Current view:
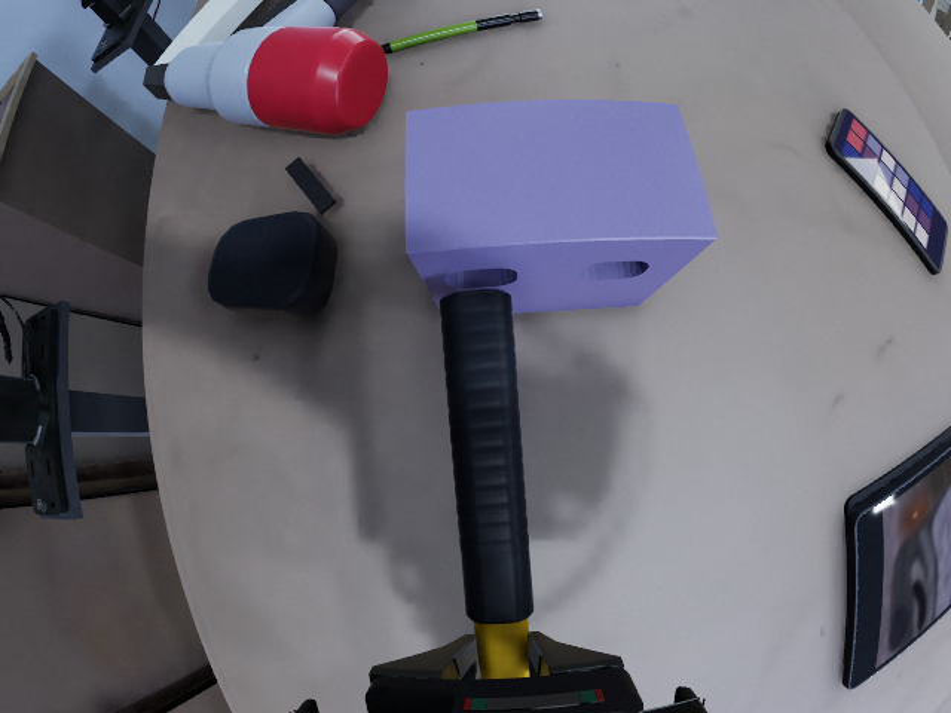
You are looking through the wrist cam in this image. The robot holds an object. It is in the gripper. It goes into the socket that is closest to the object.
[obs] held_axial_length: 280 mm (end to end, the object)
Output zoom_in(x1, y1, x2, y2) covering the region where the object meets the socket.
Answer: zoom_in(340, 230, 660, 550)
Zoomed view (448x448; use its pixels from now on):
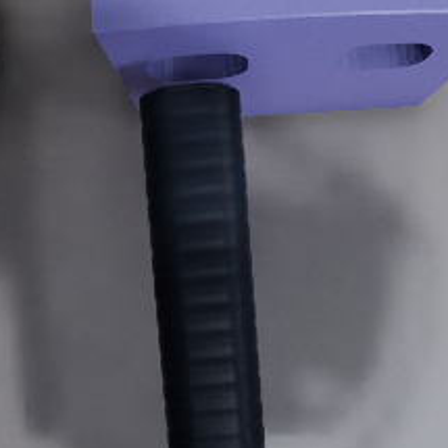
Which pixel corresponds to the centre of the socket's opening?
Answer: x=198, y=68
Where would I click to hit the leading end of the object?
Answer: x=188, y=91
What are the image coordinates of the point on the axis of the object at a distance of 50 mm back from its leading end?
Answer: x=203, y=265
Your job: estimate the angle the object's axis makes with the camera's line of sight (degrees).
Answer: 75°
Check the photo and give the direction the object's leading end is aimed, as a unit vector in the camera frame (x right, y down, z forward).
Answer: [-0.08, -0.99, 0.11]
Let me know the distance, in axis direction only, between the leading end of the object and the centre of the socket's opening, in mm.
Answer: 7.8 mm
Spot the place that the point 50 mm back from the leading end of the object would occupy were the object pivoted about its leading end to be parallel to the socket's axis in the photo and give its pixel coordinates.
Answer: x=200, y=266
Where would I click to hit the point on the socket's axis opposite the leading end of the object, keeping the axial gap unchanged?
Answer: x=200, y=93
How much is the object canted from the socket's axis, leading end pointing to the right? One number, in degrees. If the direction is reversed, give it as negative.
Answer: -1
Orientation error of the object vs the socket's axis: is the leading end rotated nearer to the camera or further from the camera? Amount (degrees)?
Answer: nearer, 2°
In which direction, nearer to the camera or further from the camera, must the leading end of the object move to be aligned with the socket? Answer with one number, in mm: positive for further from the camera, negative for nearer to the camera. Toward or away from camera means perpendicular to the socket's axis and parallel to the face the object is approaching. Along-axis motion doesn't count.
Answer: 3.1
